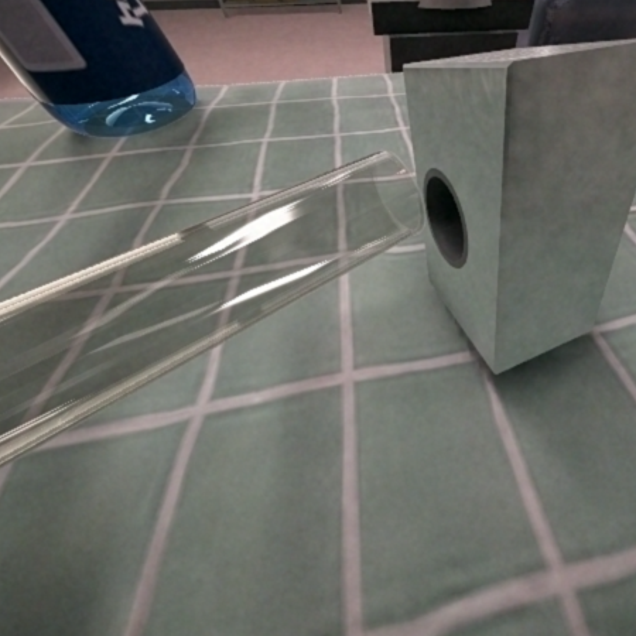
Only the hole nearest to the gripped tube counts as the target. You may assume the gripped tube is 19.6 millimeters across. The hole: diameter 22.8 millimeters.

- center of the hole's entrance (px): (443, 220)
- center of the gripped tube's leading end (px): (399, 193)
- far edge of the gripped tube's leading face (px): (384, 201)
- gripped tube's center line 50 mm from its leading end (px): (127, 324)
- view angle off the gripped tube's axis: 64°
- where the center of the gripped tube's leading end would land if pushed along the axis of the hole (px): (447, 181)

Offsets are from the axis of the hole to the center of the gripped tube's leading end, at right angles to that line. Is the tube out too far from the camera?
No

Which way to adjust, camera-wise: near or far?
Far.

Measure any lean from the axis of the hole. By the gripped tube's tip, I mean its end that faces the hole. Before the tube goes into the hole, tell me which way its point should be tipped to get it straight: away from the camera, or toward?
Toward

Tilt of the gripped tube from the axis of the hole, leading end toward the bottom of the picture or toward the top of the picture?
up

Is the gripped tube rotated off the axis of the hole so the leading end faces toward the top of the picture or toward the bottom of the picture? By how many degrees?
up, 11°
